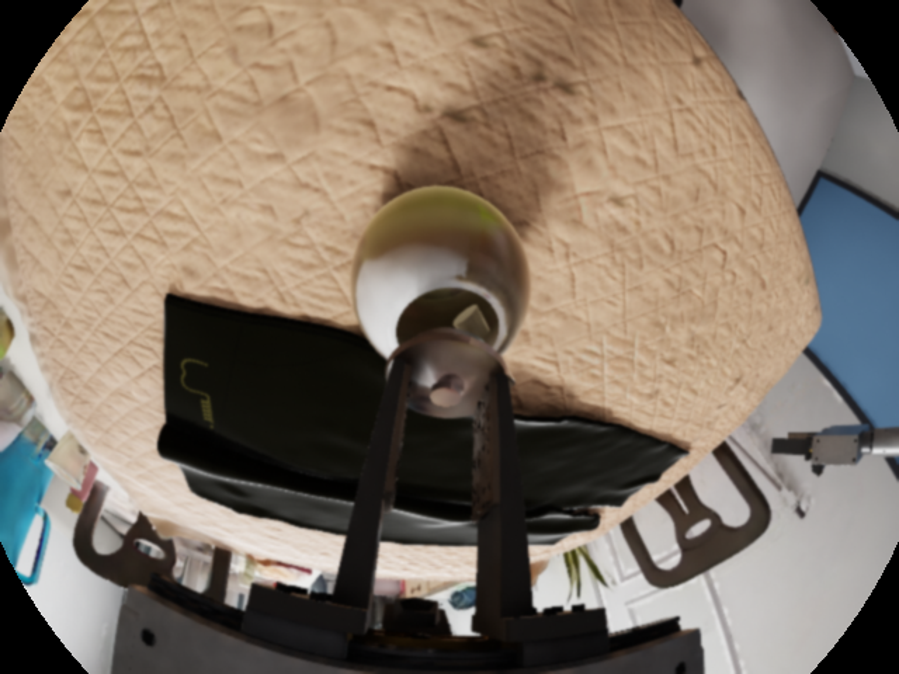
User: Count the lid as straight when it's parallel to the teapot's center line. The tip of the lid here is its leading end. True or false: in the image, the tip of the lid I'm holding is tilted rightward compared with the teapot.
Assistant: True

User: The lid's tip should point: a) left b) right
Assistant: a

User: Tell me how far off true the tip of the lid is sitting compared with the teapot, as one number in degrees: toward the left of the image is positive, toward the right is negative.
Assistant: -8°

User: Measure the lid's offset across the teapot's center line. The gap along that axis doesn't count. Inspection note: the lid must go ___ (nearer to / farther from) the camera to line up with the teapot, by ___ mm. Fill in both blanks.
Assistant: Nearer to, 10 mm

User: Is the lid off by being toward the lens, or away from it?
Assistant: Away from the lens, 10 mm.

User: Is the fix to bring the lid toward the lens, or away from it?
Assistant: Toward the lens, 10 mm.

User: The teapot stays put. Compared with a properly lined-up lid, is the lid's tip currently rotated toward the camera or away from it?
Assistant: The tip is rotated 4° toward the camera.

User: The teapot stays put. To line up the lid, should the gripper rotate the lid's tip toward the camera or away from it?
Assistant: Rotate the tip 4° away from the camera.

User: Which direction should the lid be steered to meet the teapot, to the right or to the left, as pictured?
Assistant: It should be steered to the right.

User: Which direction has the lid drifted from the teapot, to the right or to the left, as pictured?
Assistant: It has drifted to the left.
